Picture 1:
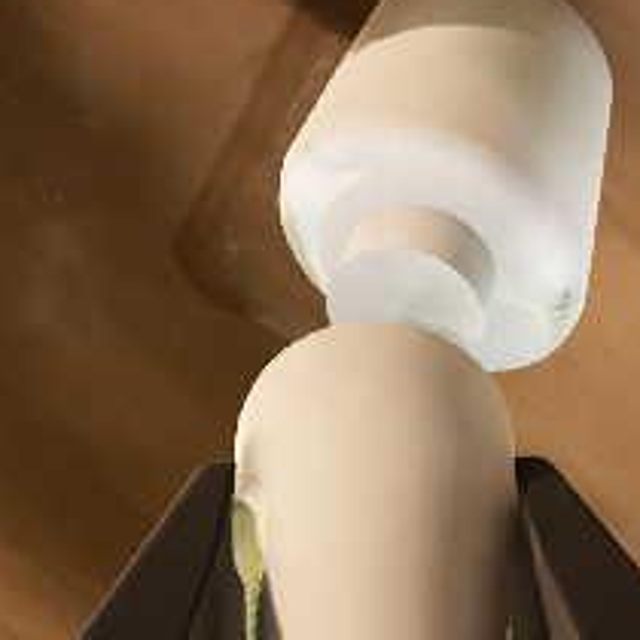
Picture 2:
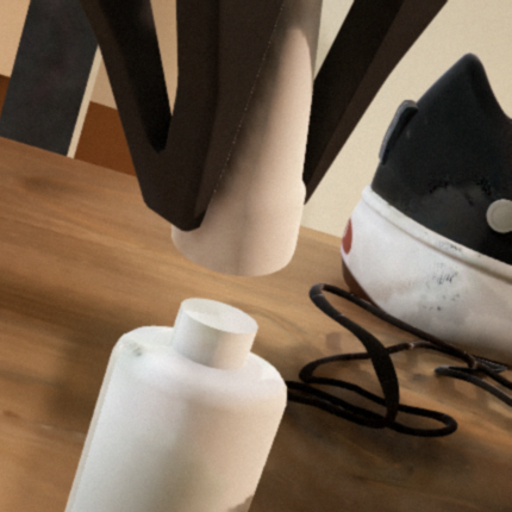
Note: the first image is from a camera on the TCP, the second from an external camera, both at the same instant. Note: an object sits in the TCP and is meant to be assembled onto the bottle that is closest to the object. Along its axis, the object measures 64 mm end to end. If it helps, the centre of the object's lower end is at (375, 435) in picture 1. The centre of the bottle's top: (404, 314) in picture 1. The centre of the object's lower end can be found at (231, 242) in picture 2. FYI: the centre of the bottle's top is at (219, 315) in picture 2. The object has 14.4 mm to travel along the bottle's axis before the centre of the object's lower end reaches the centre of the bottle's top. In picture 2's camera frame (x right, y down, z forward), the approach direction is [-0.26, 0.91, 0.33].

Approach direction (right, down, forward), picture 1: [0.26, -0.44, 0.86]
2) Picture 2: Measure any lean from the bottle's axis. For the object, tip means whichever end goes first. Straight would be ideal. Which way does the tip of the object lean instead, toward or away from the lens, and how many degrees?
Away from the lens, 14.2°
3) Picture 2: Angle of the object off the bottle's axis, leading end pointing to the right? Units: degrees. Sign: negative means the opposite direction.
+4.6
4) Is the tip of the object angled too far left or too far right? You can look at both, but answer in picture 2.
Too far right
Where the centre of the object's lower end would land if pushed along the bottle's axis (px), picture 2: (209, 309)
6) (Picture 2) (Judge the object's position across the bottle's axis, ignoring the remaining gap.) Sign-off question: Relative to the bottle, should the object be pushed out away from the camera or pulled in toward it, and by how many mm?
In toward the camera, 1.6 mm
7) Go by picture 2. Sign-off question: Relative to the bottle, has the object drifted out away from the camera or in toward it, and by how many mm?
Out away from the camera, 1.6 mm
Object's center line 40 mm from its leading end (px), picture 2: (274, 53)
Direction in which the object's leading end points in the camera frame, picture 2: [-0.12, 0.84, 0.54]
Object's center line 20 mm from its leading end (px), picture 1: (374, 595)
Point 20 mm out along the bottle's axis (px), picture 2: (250, 221)
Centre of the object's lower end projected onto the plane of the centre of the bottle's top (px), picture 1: (408, 337)
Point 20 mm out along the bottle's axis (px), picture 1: (354, 454)
